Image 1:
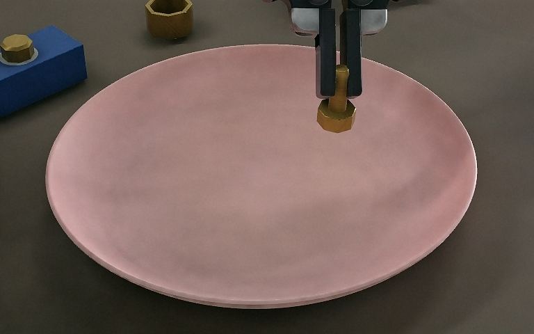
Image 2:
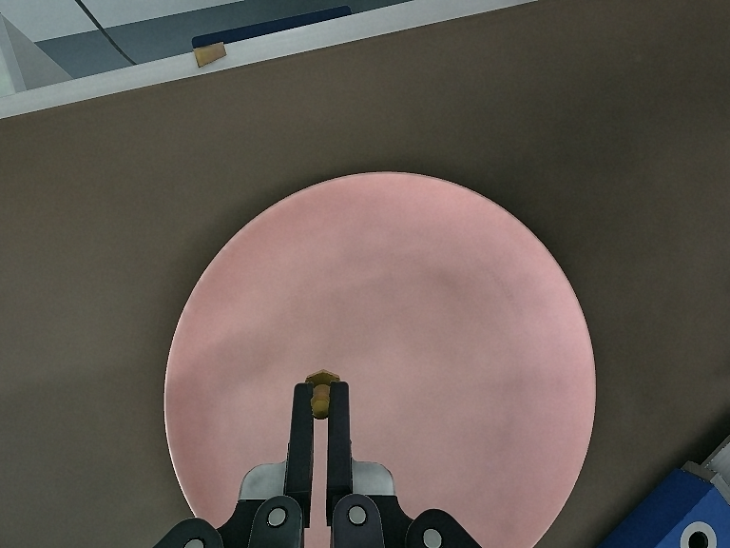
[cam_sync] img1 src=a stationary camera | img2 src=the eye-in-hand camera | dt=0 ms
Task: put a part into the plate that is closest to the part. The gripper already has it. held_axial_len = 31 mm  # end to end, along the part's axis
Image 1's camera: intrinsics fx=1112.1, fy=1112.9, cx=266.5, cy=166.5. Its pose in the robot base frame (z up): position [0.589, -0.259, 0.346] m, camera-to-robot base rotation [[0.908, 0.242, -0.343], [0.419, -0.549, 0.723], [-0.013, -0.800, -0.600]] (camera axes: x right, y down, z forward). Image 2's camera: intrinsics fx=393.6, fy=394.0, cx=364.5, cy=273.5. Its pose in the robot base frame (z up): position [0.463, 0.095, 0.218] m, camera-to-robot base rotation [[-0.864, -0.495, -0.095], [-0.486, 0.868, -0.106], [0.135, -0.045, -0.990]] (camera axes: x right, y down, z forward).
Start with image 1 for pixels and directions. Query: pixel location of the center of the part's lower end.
[335, 123]
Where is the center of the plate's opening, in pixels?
[259, 154]
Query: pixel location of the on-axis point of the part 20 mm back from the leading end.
[339, 87]
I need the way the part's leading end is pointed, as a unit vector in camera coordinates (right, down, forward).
[-0.05, 0.76, 0.65]
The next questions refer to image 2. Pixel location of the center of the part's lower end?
[323, 391]
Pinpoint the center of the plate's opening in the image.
[398, 388]
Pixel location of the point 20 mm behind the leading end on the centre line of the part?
[321, 401]
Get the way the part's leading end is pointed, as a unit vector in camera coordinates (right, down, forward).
[-0.08, 0.12, 0.99]
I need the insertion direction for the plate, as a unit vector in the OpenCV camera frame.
[-0.14, 0.05, 0.99]
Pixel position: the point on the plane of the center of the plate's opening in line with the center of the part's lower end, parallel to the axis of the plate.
[321, 380]
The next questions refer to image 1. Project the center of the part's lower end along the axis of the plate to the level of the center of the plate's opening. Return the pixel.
[334, 156]
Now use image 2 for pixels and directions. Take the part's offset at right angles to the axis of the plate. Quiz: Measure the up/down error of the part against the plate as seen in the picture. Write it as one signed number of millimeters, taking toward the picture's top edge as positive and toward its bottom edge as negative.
+5 mm
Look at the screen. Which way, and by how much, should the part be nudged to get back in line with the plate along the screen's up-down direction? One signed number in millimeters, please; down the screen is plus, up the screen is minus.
+5 mm
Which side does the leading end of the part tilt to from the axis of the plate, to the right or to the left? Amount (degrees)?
3° right
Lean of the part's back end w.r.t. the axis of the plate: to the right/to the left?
left
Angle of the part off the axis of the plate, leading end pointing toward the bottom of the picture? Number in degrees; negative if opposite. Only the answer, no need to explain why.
+4
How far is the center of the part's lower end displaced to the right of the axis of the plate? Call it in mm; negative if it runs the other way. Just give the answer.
-34
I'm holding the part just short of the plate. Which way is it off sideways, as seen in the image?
Left.
